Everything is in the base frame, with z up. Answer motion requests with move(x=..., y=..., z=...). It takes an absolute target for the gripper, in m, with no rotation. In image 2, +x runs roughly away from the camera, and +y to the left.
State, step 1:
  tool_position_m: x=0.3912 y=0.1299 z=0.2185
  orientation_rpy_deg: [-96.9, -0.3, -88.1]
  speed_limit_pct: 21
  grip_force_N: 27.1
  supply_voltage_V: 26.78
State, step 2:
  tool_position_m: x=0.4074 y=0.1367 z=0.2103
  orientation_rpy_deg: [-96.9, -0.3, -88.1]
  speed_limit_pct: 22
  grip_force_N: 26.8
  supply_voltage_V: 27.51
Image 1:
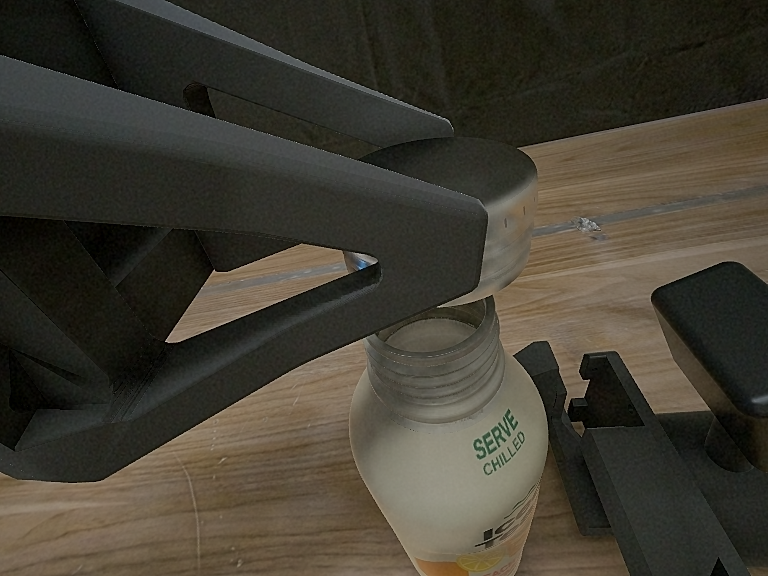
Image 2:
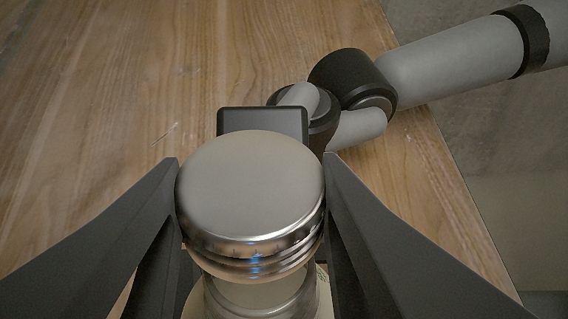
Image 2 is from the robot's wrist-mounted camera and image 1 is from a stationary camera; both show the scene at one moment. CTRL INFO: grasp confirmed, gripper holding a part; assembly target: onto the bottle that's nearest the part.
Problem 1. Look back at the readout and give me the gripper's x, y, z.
x=0.4074 y=0.1367 z=0.2103
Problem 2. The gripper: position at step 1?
x=0.3912 y=0.1299 z=0.2185
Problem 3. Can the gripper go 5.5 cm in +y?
move(x=0.4074, y=0.1917, z=0.2103)
